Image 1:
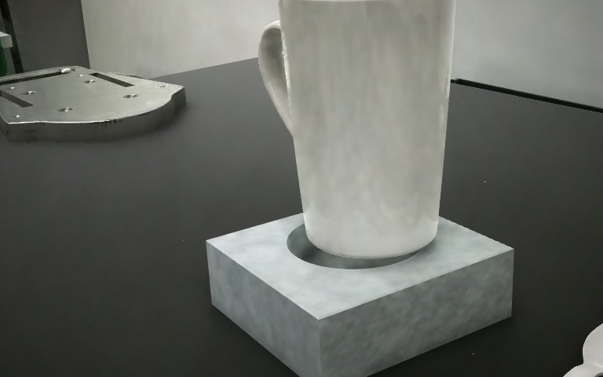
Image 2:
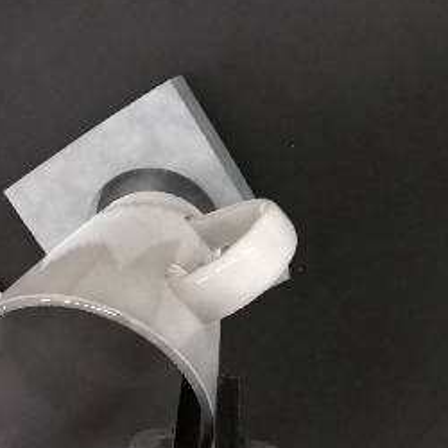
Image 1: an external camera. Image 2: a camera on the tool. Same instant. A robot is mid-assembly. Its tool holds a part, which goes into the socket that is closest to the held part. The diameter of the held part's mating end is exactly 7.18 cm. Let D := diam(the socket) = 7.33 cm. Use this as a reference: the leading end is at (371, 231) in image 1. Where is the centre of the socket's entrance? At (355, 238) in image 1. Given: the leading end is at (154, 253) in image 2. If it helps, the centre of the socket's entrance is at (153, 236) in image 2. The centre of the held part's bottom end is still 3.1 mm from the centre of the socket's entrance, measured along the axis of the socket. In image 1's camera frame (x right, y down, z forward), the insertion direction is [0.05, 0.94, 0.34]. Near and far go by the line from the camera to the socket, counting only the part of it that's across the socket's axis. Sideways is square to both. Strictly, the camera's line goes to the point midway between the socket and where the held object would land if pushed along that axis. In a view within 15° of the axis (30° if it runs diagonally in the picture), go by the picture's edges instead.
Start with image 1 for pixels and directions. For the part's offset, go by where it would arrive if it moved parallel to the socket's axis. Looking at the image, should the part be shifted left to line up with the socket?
Yes
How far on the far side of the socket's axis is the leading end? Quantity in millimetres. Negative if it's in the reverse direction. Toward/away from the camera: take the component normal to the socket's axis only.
2
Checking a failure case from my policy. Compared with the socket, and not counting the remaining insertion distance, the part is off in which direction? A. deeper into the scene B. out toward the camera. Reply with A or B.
A
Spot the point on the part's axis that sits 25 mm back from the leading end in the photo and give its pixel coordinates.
(370, 187)
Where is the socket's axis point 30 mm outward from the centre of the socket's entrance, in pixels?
(354, 185)
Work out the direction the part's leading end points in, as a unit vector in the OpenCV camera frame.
[0.05, 0.93, 0.36]
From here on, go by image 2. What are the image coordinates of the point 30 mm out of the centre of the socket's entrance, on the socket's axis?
(141, 259)
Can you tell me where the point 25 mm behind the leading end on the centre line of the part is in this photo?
(144, 274)
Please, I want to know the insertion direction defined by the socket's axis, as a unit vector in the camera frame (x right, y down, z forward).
[0.07, -0.38, 0.92]
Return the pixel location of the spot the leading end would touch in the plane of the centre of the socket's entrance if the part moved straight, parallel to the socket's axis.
(155, 251)
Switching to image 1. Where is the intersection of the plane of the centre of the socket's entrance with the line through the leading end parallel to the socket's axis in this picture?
(371, 237)
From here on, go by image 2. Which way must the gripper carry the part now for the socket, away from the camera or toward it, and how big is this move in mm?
Toward the camera, 7 mm.
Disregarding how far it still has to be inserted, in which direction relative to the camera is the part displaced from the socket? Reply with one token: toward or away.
away
